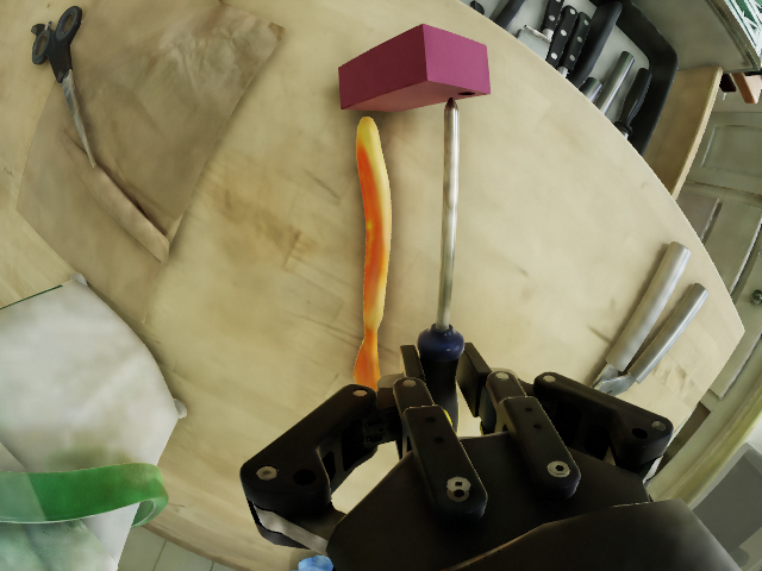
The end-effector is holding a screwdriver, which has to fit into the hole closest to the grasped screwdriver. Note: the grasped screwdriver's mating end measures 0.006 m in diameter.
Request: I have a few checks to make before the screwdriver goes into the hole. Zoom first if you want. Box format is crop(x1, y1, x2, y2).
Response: crop(380, 60, 500, 180)
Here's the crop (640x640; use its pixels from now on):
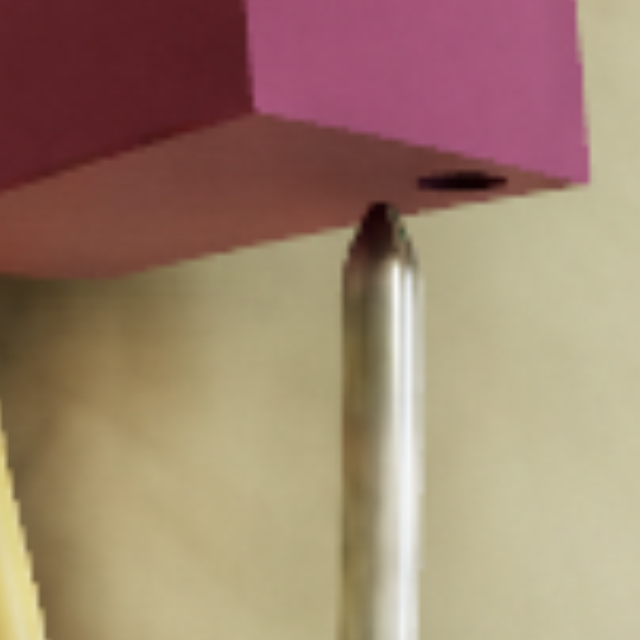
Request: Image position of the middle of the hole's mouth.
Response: (461, 182)
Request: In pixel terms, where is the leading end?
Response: (381, 204)
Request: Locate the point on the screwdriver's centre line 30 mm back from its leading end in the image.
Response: (379, 596)
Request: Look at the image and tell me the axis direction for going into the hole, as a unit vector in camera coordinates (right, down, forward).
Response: [-0.06, -0.94, -0.34]
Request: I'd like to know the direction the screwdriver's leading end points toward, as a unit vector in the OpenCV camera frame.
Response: [-0.01, -0.94, -0.35]
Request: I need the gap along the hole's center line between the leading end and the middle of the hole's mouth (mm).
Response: 1.6 mm
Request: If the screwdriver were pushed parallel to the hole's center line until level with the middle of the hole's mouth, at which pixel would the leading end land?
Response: (380, 184)
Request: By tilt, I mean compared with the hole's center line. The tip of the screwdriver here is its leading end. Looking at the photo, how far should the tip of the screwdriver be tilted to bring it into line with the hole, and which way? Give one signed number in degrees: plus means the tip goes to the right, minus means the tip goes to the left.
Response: -3°
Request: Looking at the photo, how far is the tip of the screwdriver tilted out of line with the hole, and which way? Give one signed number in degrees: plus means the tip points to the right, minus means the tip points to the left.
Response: 3°
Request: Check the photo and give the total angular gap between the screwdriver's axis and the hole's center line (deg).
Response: 3 degrees
